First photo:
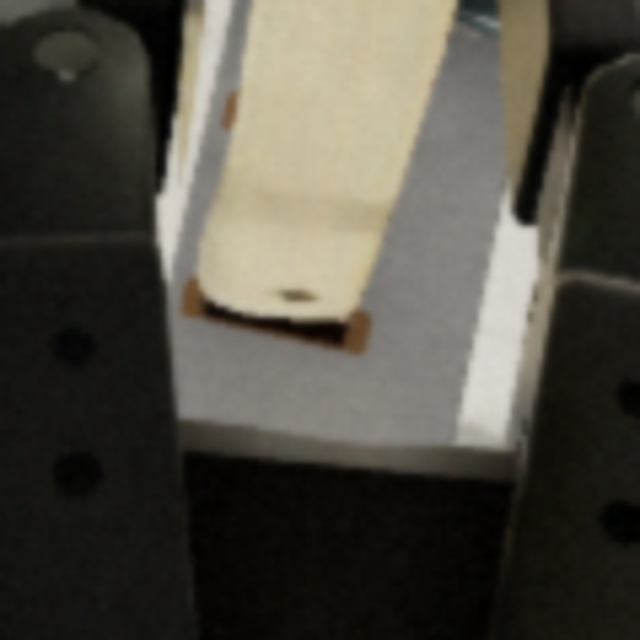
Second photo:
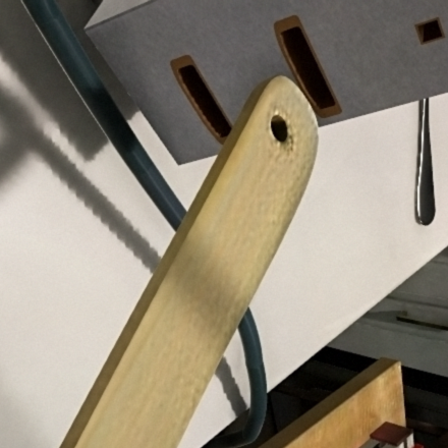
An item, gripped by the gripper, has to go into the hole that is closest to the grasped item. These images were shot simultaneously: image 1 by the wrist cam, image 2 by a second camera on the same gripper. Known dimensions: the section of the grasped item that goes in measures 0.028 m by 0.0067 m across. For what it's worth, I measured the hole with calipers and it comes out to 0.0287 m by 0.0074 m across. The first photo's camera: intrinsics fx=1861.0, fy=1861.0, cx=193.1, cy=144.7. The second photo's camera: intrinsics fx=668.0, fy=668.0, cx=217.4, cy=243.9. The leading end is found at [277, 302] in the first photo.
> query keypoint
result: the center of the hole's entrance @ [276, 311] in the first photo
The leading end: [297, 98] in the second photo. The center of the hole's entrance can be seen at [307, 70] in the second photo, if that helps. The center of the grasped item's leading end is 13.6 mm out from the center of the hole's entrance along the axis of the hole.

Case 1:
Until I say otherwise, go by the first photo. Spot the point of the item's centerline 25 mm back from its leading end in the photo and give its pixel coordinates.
[283, 266]
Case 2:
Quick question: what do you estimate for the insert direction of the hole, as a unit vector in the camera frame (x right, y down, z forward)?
[0.04, 0.16, 0.99]
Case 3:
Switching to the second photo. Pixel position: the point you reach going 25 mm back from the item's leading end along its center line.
[268, 157]
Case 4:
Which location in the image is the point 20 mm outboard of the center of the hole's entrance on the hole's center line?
[296, 111]
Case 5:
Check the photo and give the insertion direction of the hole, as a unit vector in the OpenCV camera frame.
[0.23, -0.73, 0.64]
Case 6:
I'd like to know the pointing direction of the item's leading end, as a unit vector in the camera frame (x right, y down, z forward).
[0.37, -0.75, 0.55]
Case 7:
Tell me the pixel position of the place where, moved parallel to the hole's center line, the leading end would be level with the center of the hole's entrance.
[304, 71]
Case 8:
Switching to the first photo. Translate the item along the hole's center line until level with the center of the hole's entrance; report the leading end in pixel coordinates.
[277, 307]
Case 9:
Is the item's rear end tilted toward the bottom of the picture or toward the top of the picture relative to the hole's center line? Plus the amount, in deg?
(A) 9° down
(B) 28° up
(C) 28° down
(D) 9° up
D
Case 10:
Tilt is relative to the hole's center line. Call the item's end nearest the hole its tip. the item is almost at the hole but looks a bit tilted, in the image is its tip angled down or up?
its tip is angled down.
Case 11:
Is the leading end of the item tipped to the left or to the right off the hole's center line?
left
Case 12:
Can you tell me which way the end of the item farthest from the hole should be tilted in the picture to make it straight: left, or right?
Left
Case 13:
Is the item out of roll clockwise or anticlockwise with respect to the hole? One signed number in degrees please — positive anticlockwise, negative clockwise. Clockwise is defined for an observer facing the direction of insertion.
7
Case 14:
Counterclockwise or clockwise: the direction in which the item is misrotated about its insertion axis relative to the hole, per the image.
counterclockwise
